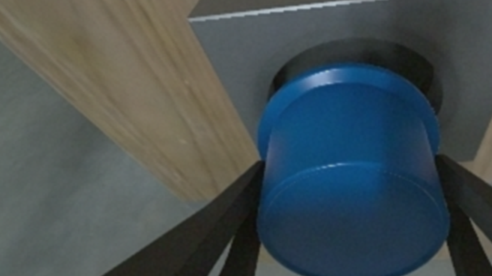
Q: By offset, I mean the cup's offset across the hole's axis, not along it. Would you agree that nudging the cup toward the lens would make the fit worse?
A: No
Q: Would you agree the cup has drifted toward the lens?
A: No
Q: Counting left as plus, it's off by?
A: 4 mm
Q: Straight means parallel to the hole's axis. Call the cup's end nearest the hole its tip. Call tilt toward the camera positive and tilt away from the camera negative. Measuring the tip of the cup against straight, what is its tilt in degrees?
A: -15.7°
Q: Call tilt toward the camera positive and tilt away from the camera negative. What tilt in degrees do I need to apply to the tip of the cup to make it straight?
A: +15.7°
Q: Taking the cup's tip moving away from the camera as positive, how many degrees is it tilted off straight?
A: 15.7°
